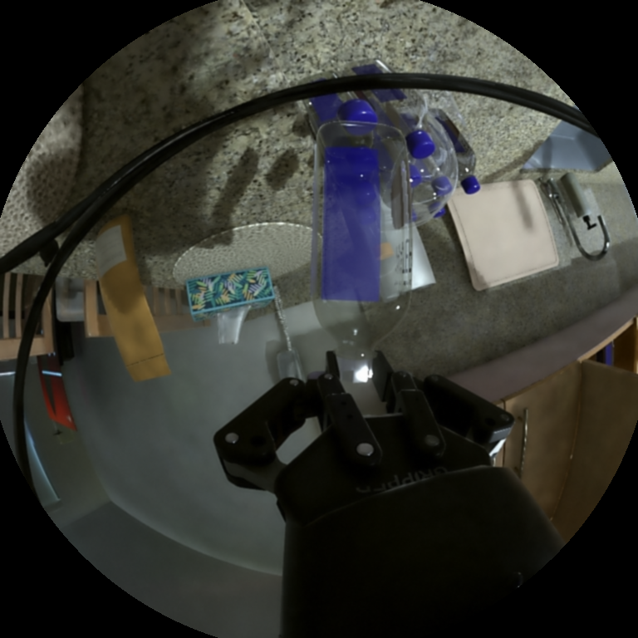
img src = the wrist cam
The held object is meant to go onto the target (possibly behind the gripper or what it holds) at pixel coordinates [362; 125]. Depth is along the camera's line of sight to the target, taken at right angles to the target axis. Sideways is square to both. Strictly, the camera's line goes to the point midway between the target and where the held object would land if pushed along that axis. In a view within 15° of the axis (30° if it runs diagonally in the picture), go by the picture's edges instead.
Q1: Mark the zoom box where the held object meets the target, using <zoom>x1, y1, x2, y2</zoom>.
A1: <zoom>270, 70, 440, 240</zoom>
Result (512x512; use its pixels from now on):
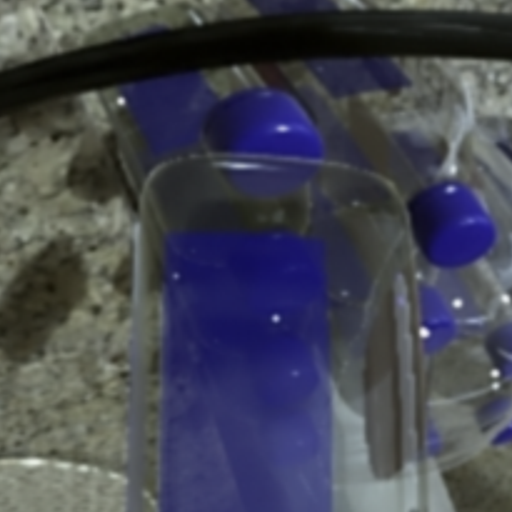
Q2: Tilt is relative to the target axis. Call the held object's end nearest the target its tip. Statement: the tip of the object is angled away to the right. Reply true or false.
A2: true
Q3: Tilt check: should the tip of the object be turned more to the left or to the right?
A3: left
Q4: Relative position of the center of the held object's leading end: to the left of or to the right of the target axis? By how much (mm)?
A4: left, 9.3 mm
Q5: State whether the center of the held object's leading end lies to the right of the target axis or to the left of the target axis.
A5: left
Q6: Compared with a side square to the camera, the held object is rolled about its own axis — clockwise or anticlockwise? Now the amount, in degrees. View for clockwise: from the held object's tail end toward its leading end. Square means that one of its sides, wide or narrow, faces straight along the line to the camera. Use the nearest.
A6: clockwise, 7 degrees
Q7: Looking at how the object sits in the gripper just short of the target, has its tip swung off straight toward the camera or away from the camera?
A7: Its tip has swung 3° toward the camera.
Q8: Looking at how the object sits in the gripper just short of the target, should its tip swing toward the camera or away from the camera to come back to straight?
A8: Its tip should swing 3° away from the camera.
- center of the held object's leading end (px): (265, 214)
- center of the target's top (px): (277, 166)
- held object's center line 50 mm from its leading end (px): (270, 382)
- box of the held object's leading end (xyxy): [157, 148, 392, 271]
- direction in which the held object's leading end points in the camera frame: [0.03, -0.99, -0.15]
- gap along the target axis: 19.6 mm
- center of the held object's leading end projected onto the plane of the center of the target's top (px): (240, 169)
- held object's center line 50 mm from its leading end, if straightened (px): (340, 361)
